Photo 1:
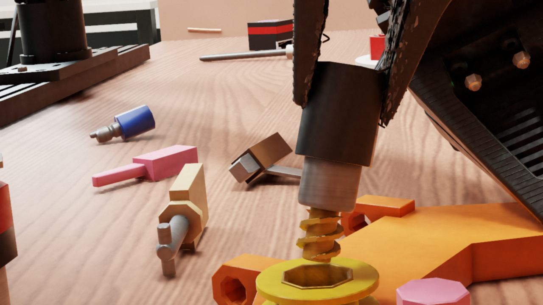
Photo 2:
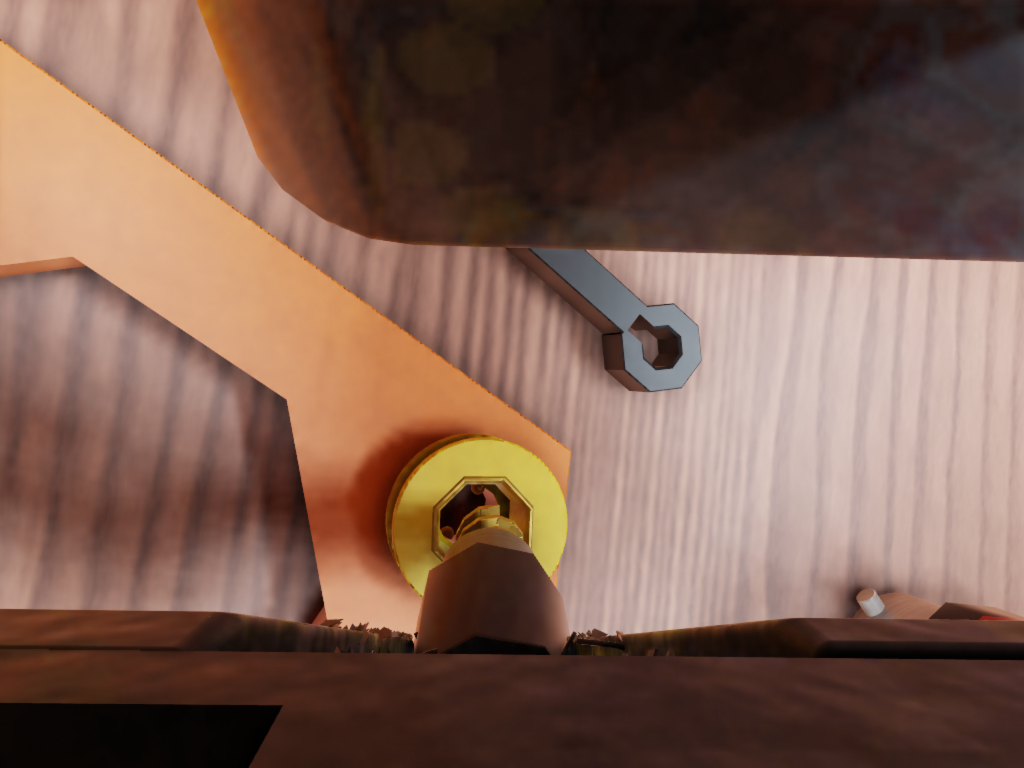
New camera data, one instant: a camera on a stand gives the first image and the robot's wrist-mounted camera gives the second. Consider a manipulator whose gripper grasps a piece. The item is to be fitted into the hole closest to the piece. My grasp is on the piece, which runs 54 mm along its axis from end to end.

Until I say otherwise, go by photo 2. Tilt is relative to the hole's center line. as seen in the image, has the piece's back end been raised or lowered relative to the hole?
it's been lowered.
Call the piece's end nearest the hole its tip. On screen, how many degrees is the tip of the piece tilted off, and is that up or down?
12°, up
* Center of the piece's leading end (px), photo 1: [315, 260]
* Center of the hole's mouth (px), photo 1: [317, 274]
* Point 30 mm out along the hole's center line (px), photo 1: [310, 169]
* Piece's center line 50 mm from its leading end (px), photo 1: [347, 81]
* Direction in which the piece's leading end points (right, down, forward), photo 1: [-0.17, 0.98, 0.00]
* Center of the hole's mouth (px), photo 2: [483, 528]
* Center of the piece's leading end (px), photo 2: [489, 533]
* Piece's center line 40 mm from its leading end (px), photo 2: [490, 653]
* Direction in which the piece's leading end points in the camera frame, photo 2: [-0.03, -0.23, 0.97]
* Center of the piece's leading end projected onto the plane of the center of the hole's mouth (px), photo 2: [483, 529]
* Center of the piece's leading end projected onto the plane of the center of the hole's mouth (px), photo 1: [316, 274]
